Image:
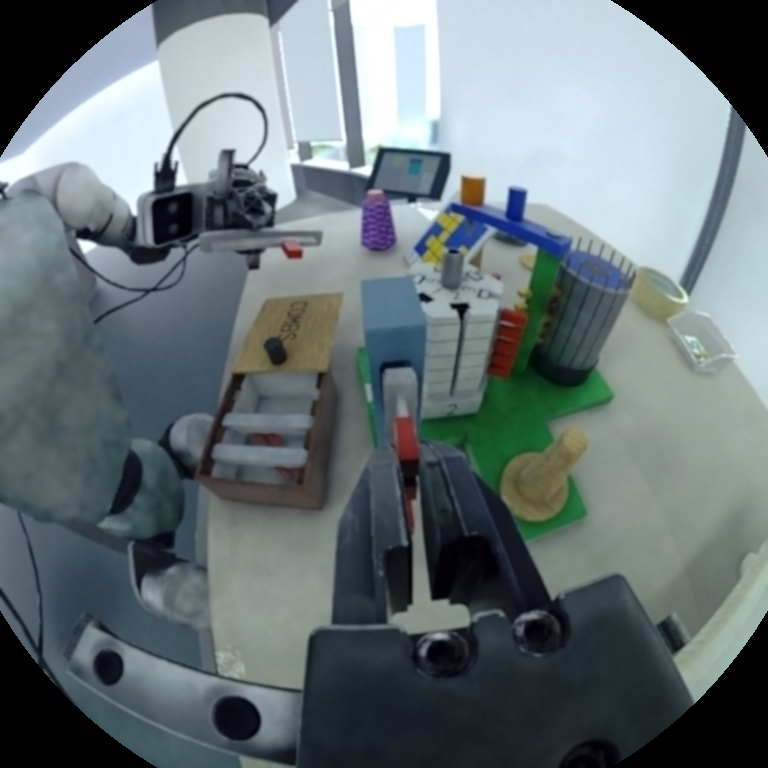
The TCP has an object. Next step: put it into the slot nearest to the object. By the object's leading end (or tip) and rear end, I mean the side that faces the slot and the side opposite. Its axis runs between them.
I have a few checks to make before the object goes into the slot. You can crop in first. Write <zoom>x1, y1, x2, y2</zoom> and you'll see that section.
<zoom>280, 300, 570, 590</zoom>
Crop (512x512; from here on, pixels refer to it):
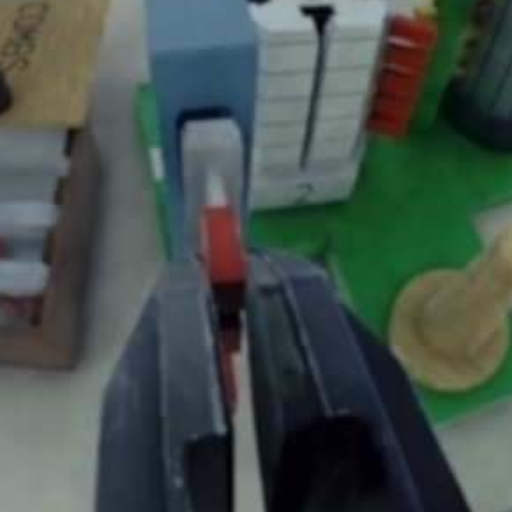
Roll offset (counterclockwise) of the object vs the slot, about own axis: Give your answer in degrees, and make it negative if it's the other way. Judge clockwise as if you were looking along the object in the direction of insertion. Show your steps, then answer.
Across its leading end, its midline runs from (187, 255) to (234, 252)
Matched to the slot, that would run from (187, 256) to (234, 252)
So it's rolled about 1° clockwise
=> -1
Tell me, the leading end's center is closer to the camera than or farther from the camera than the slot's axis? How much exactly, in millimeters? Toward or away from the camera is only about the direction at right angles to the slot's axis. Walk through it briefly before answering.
Leading end at (211, 254), slot at (207, 215)
Gap along the axis ≈ 12.6 mm
Pushed straight in, it lands at (205, 213)
Its miss has a component of 3.1 px closer to the camera
Scale that way ≈ 2.03 px/mm
Offset = 3.1 / 2.03 = 1.5 mm
=> closer, 1.5 mm
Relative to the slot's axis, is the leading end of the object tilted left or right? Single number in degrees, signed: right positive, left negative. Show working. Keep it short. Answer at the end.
Leading end at (211, 254)
30 mm back along its center line: (223, 353)
If it were straight, that would be at (226, 366)
The difference has a component of 1.1 px left
At about 4.52 px/mm, that's 1.1 / 4.52 = 0.2 mm
Its rear end leans asin(0.2 / 30) = 0° that way
=> 0
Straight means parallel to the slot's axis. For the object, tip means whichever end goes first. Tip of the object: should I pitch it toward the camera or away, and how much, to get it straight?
Toward, 14°
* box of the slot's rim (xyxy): [174, 104, 234, 285]
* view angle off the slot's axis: 57°
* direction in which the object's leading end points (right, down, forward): [-0.05, -0.58, 0.81]
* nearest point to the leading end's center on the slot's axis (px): (213, 256)
